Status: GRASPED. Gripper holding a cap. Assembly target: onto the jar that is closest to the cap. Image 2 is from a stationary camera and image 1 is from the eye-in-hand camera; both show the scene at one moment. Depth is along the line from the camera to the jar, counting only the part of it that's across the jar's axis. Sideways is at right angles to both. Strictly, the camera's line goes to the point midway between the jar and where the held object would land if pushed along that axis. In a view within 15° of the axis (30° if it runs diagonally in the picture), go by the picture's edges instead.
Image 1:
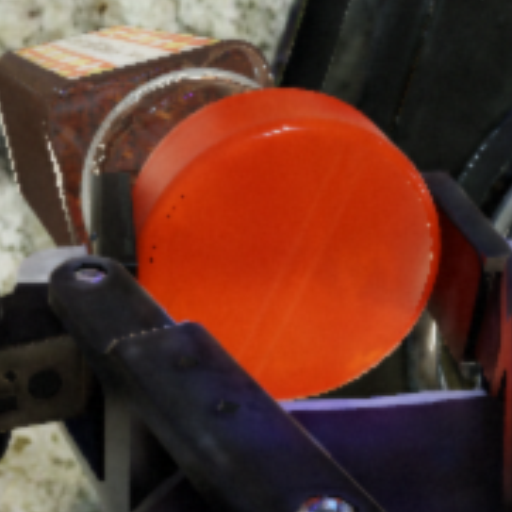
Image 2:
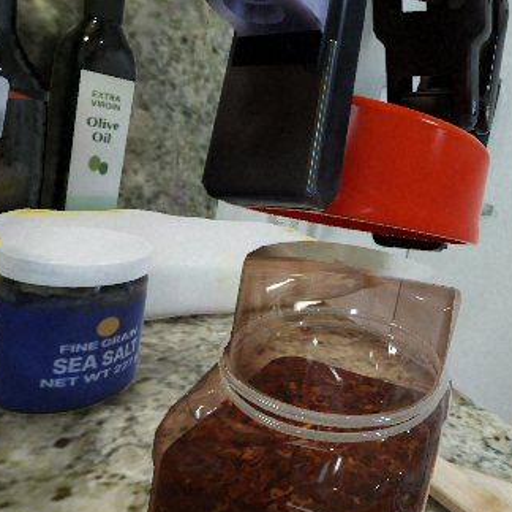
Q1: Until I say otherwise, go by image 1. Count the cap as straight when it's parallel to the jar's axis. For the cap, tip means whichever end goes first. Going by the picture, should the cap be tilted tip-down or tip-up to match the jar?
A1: tip-down

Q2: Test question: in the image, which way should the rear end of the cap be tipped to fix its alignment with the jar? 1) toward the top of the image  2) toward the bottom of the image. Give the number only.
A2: 1

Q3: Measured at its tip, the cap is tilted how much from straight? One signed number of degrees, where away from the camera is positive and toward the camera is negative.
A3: +7°

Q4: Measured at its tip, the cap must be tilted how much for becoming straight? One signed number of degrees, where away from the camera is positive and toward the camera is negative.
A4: -7°

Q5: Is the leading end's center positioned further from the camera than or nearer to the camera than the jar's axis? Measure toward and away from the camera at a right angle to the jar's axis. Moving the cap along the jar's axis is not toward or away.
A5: Further

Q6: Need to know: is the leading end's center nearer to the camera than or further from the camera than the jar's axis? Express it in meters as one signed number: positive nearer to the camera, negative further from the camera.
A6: -0.0032

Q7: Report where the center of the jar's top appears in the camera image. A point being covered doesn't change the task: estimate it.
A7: [233, 208]

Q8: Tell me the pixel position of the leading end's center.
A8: [269, 225]

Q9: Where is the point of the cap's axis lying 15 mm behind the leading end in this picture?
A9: [285, 258]

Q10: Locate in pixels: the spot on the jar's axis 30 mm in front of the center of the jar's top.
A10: [299, 248]

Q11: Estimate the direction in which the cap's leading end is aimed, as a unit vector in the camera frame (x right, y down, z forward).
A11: [-0.06, -0.26, 0.96]

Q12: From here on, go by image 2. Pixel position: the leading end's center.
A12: [356, 228]

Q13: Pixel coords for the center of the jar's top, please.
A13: [359, 272]

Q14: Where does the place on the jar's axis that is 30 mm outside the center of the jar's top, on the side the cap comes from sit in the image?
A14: [384, 147]

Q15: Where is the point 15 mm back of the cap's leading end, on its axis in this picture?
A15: [369, 164]

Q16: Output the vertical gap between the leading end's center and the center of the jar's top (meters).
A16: 0.0109

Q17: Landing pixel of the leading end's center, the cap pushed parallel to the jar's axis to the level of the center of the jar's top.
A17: [347, 273]

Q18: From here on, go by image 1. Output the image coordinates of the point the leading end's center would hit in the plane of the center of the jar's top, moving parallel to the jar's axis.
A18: [247, 212]
